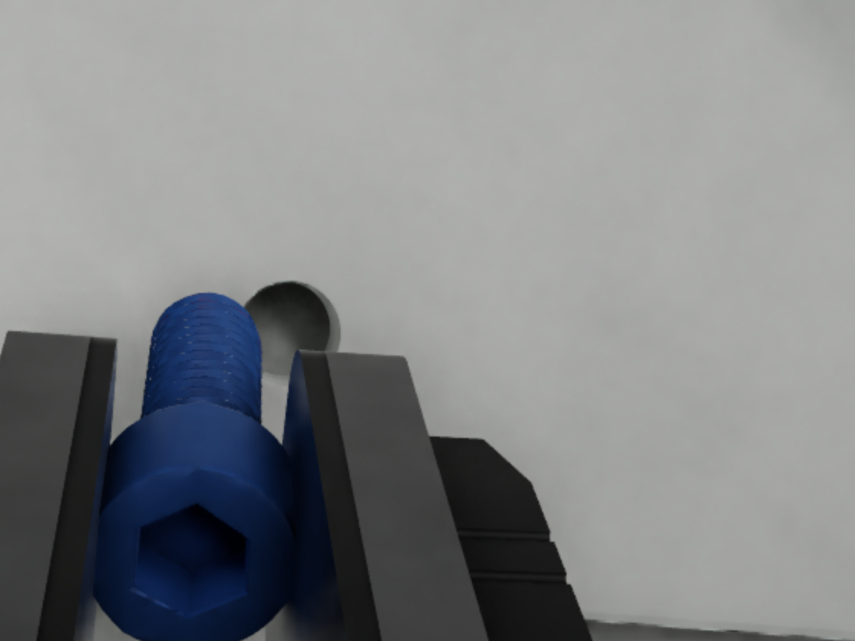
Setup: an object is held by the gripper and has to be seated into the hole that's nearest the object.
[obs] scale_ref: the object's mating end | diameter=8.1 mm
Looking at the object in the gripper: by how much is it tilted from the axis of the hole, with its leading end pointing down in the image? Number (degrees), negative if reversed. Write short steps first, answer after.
Leading end at (206, 342)
20 mm back along its center line: (196, 488)
If it were straight, that would be at (201, 355)
The difference has a component of 135.1 px down in the image
At about 16.2 px/mm, that's 135.1 / 16.2 = 8.3 mm
Its tail end leans asin(8.3 / 20) = 25° that way, so its leading end points up in the image
Final answer: -25
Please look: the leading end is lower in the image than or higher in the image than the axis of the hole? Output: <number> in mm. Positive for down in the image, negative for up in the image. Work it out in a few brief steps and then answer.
Leading end at (206, 342), hole at (288, 333)
Gap along the axis ≈ 23.7 mm
Pushed straight in, it lands at (210, 331)
Its miss has a component of 1.8 px up in the image
Scale that way ≈ 11.49 px/mm
Offset = 1.8 / 11.49 = 0.2 mm
Final answer: -0.2
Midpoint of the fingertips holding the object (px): (193, 536)
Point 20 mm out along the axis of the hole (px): (296, 342)
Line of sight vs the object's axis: 27°
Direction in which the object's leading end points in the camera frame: [-0.04, -0.31, 0.95]
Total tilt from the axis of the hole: 25°
